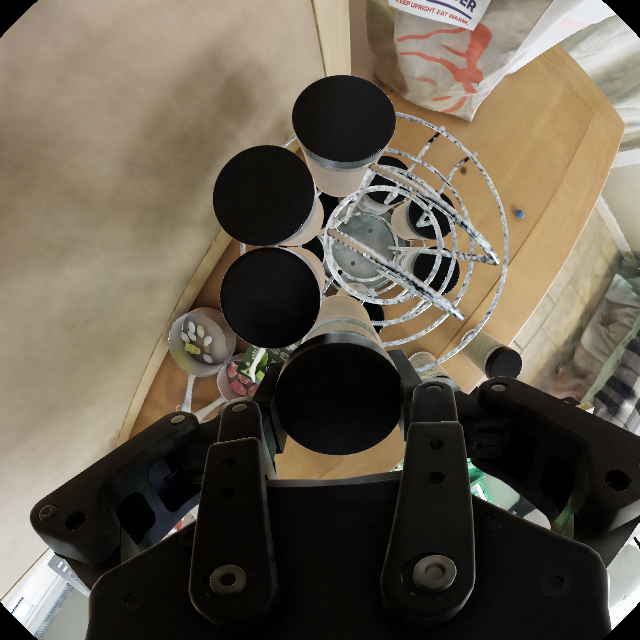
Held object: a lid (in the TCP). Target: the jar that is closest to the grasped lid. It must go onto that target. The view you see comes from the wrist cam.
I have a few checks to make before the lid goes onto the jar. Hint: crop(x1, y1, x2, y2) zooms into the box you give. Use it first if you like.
crop(230, 270, 430, 470)
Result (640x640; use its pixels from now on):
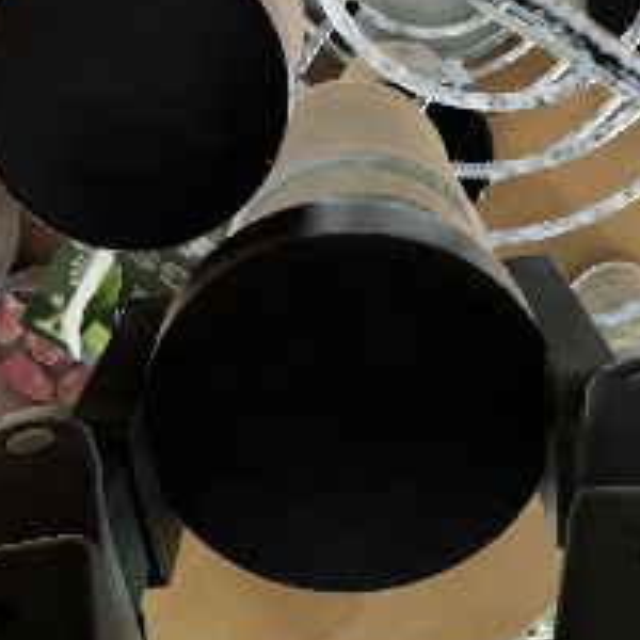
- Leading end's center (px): (348, 381)
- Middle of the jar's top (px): (357, 291)
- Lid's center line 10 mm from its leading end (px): (350, 424)
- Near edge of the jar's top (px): (351, 153)
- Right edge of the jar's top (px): (497, 283)
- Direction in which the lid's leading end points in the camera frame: [0.03, -0.24, 0.97]
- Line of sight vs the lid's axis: 28 degrees
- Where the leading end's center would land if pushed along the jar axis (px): (345, 266)
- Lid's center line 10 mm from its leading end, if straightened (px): (349, 424)
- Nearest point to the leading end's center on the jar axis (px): (363, 411)
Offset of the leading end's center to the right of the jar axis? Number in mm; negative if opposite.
-1.7
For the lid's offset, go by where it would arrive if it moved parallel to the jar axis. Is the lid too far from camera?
No
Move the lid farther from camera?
Yes
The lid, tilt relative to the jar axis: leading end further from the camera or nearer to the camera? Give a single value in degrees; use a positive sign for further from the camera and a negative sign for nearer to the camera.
0
